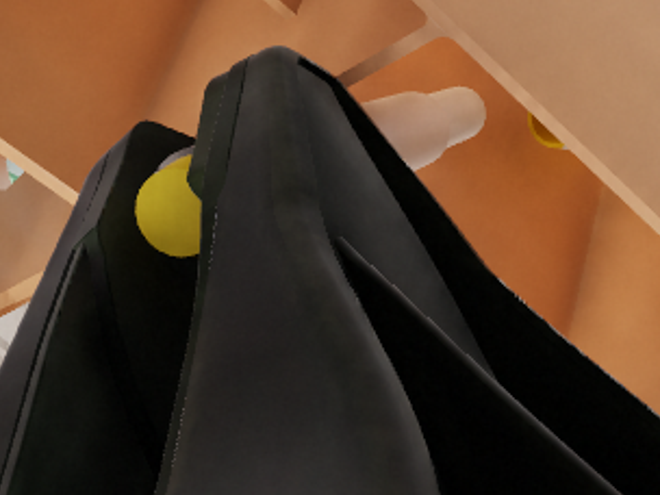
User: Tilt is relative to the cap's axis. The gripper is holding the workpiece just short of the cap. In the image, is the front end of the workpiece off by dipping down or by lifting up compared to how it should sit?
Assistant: up

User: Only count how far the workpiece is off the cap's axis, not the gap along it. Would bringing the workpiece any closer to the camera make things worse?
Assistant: No

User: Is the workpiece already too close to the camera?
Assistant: No

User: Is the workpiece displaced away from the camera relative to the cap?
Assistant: Yes

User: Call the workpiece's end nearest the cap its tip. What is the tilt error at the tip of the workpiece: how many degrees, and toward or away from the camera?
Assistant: 15.8° away from the camera
